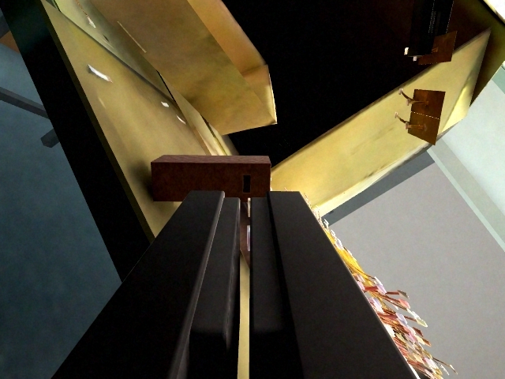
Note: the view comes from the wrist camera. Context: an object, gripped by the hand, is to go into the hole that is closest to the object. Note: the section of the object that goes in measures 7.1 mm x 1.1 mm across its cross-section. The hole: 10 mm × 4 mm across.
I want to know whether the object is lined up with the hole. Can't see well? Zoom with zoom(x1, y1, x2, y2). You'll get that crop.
zoom(200, 150, 300, 250)
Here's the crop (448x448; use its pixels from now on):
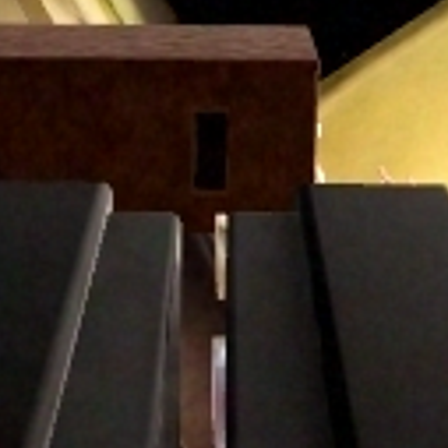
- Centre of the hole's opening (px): [209, 151]
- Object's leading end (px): [221, 246]
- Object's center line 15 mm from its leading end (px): [223, 294]
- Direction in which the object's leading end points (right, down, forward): [-0.02, -0.25, 0.97]
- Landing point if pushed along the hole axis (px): [223, 163]

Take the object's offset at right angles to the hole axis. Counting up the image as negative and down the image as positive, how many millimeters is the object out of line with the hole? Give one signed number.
+1.6 mm

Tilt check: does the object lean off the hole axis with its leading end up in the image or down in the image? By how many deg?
0 deg

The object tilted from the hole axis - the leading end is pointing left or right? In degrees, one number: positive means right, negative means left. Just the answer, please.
-1
